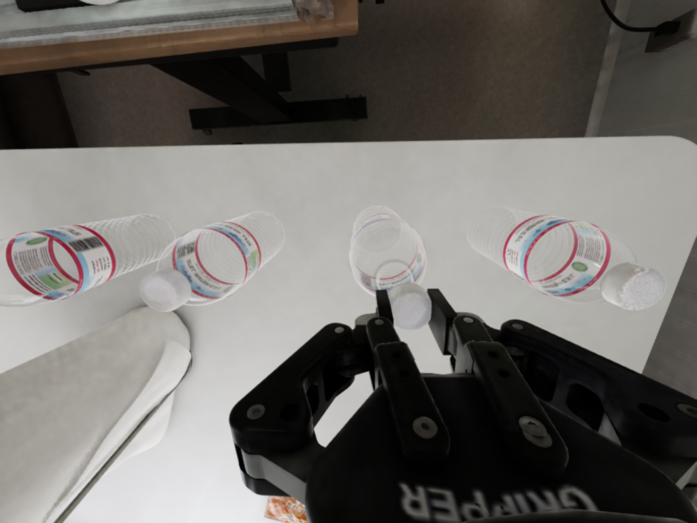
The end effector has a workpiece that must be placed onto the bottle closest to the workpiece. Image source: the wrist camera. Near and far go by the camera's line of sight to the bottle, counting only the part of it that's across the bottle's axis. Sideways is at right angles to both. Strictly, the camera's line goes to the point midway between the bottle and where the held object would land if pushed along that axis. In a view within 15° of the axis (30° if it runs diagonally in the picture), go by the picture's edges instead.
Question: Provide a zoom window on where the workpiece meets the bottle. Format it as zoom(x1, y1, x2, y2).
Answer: zoom(350, 240, 450, 340)
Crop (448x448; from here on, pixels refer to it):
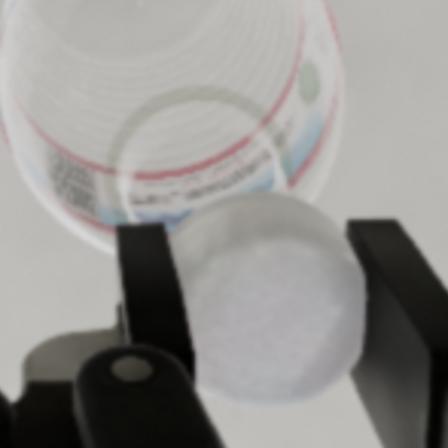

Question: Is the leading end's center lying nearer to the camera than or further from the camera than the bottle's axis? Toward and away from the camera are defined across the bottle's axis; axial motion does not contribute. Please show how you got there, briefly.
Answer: Leading end at (254, 283), bottle at (208, 204)
Gap along the axis ≈ 1.7 mm
Pushed straight on, it lands at (252, 278)
Its miss has a component of 83.9 px further from the camera
Scale that way ≈ 6.46 px/mm
Offset = 83.9 / 6.46 = 13.0 mm
Final answer: Further
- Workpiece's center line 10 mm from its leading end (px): (266, 316)
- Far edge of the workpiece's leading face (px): (284, 368)
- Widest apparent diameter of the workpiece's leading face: 204 px
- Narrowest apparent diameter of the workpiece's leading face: 182 px
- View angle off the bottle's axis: 24°
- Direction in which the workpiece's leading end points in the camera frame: [0.06, -0.28, 0.96]
